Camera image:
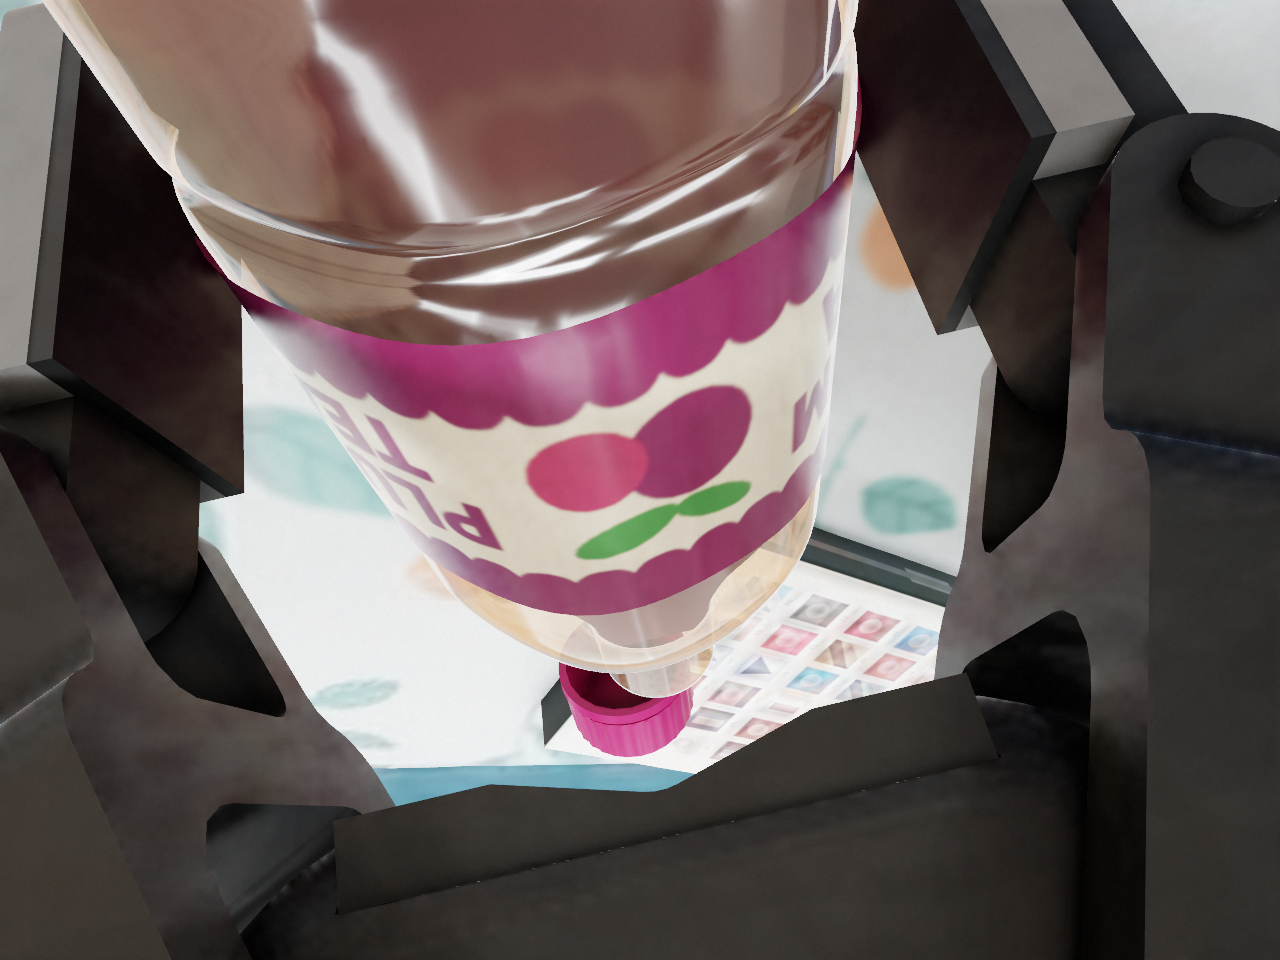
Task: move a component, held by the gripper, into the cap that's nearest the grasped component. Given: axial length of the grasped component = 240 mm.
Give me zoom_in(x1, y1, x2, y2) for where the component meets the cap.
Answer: zoom_in(250, 210, 910, 870)
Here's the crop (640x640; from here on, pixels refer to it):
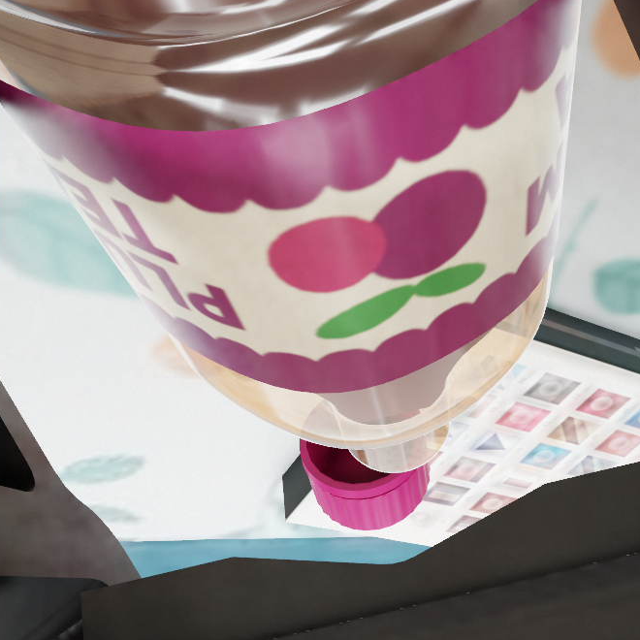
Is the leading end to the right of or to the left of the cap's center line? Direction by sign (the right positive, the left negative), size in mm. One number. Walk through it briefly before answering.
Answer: Leading end at (395,419), cap at (361,434)
Gap along the axis ≈ 9.4 mm
Pushed straight in, it lands at (400,443)
Its miss has a component of 36.3 px to the right
Scale that way ≈ 4.18 px/mm
Offset = 36.3 / 4.18 = 8.7 mm
=> 8.7
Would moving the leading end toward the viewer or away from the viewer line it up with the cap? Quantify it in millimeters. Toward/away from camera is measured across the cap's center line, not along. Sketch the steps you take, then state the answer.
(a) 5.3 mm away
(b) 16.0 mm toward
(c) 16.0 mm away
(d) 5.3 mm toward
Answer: Leading end at (395,419), cap at (361,434)
Gap along the axis ≈ 9.4 mm
Pushed straight in, it lands at (400,443)
Its miss has a component of 18.3 px toward the viewer
Scale that way ≈ 3.47 px/mm
Offset = 18.3 / 3.47 = 5.3 mm
=> a
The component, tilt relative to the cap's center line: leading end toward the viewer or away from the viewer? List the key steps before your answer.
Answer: Leading end at (395,419)
50 mm back along its center line: (366,302)
If it were straight, that would be at (359,259)
The difference has a component of 38.8 px toward the viewer
At about 3.74 px/mm, that's 38.8 / 3.74 = 10.4 mm
Its back end leans asin(10.4 / 50) = 12° that way, so its leading end points away from the viewer
=> away
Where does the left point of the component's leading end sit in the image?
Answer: (341,434)
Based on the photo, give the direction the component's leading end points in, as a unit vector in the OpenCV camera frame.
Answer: [0.12, 0.58, 0.81]
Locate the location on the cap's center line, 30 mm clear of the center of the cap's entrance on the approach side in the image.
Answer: (338,353)
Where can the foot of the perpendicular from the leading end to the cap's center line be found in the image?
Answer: (354,411)
